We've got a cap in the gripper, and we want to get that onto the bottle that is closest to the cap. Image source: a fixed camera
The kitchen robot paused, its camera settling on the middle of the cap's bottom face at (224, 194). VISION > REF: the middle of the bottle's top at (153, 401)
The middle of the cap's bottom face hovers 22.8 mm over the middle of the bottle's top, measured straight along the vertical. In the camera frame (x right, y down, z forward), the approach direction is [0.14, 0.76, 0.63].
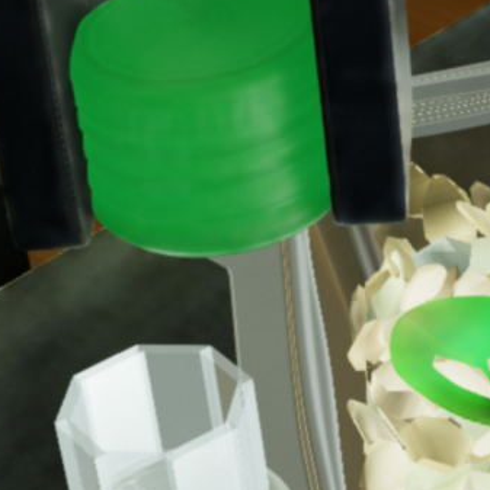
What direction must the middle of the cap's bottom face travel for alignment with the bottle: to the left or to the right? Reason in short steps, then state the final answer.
Lower end at (224, 194), bottle at (153, 401)
Gap along the axis ≈ 22.8 mm
Pushed straight on, it lands at (254, 385)
Its miss has a component of 101.8 px to the right
Scale that way ≈ 9.99 px/mm
Offset = 101.8 / 9.99 = 10.2 mm
Answer: Left

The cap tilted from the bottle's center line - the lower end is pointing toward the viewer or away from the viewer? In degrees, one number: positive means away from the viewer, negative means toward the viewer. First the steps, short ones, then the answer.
Lower end at (224, 194)
10 mm back along its center line: (209, 101)
If it were straight, that would be at (210, 103)
The difference has a component of 2.5 px away from the viewer
At about 5.57 px/mm, that's 2.5 / 5.57 = 0.4 mm
Its tail end leans asin(0.4 / 10) = 2° that way, so its lower end points toward the viewer
Answer: -2

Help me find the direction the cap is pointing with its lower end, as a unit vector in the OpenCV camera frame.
[0.15, 0.79, 0.60]
